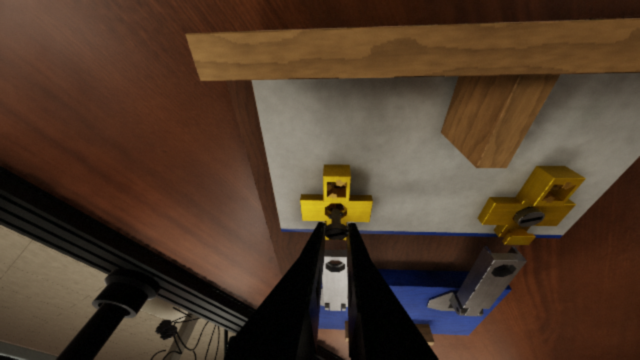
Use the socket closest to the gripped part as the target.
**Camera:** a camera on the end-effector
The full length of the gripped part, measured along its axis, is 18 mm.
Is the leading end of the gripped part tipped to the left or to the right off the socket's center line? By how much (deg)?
1° left
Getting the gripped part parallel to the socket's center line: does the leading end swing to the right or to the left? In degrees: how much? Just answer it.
1° right
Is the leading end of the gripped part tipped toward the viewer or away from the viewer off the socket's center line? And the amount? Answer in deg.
12° toward
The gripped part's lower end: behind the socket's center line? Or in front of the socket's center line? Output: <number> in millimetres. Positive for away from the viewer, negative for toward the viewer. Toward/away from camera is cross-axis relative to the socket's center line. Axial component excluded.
-1.9
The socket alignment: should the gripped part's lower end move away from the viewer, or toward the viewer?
away
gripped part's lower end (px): (335, 210)
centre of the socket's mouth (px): (335, 211)
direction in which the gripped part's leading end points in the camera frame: [0.03, -0.74, 0.67]
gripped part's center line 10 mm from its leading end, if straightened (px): (335, 220)
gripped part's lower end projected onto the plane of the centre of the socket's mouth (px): (335, 209)
